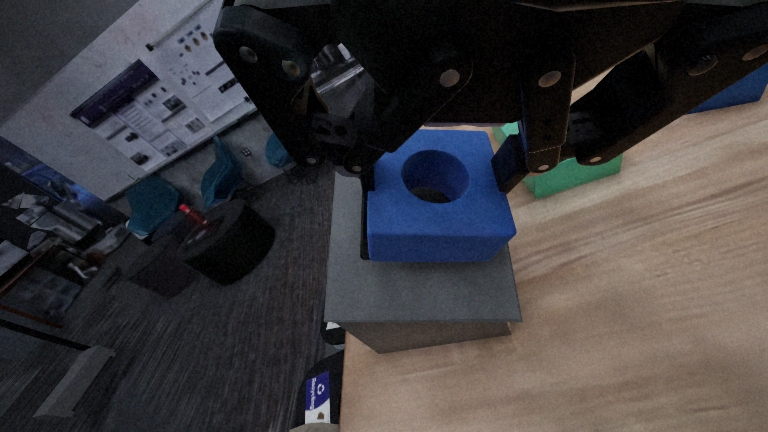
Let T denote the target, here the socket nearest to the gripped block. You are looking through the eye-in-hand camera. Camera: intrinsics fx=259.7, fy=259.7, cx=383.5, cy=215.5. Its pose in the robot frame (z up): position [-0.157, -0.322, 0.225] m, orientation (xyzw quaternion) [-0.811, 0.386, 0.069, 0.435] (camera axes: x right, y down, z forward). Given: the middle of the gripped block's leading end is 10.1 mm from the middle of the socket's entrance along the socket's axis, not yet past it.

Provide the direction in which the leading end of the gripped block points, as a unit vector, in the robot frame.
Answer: [-0.16, 0.49, -0.85]
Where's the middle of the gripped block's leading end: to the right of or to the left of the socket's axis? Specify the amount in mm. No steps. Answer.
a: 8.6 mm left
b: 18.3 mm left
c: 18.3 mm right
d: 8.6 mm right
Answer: d
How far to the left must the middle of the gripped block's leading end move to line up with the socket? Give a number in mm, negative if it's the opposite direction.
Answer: 8.6
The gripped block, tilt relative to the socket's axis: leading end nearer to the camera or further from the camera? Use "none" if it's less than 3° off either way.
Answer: nearer
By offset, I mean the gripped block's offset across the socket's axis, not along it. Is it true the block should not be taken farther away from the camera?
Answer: No
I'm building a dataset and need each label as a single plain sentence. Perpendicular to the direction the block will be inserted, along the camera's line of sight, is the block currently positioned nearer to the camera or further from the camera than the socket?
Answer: It is positioned nearer to the camera.
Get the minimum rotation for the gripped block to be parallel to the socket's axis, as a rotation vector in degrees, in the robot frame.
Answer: [3, -8, -5]
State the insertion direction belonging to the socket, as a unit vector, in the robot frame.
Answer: [0.00, 0.54, -0.84]
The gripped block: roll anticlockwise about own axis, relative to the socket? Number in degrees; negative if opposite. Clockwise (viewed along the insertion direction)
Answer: 0.5
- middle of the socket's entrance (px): x=413, y=207
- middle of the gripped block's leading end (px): x=425, y=210
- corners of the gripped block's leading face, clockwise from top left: x=371, y=167, x=470, y=168, x=491, y=262, x=368, y=262
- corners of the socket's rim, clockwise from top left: x=362, y=165, x=460, y=161, x=473, y=258, x=359, y=260
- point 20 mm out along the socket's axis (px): x=414, y=195
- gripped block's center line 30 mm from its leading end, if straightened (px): x=429, y=189
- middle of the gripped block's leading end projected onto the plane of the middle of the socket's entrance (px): x=424, y=215
